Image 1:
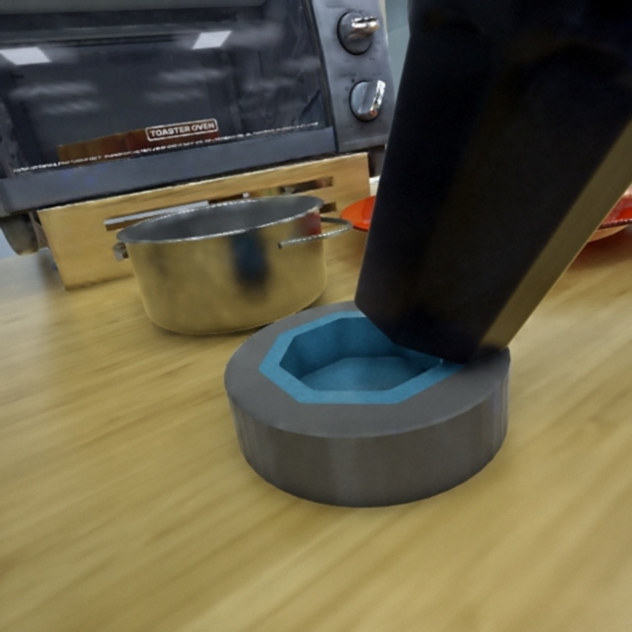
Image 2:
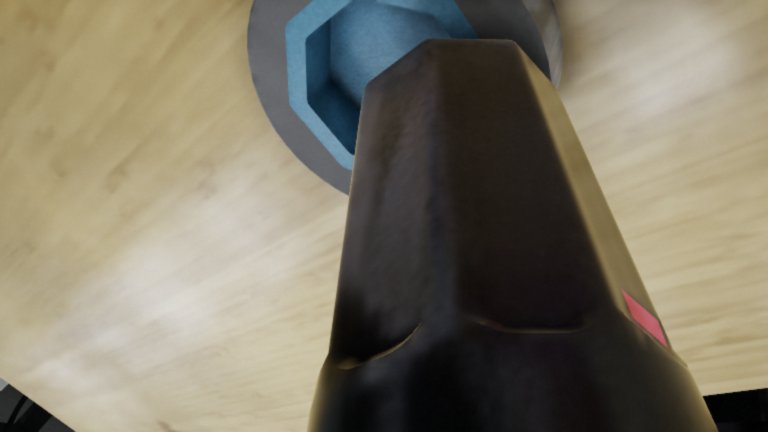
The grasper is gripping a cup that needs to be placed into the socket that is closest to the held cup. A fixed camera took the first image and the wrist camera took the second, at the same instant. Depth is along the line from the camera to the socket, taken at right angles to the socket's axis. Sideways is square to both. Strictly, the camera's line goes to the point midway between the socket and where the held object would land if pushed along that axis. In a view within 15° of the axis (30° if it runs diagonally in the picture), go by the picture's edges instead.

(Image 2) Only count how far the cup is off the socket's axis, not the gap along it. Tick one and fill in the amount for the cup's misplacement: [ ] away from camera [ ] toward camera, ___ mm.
Toward camera, 13 mm

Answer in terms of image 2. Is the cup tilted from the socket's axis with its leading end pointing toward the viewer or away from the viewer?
toward

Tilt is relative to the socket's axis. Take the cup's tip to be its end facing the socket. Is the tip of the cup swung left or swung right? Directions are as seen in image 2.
It's swung left.

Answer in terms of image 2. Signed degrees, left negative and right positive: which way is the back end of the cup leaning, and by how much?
+24°
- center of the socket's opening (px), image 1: [360, 348]
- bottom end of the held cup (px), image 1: [428, 310]
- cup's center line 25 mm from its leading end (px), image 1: [457, 245]
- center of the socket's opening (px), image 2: [387, 93]
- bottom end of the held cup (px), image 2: [455, 114]
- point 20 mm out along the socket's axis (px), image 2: [362, 127]
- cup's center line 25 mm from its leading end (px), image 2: [465, 185]
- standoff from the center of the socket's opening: 11 mm
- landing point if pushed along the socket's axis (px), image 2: [464, 95]
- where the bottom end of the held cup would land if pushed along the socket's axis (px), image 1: [429, 339]

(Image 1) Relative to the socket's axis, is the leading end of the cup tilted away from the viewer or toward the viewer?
away

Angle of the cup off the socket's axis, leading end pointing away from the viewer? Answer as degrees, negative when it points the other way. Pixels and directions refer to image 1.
12
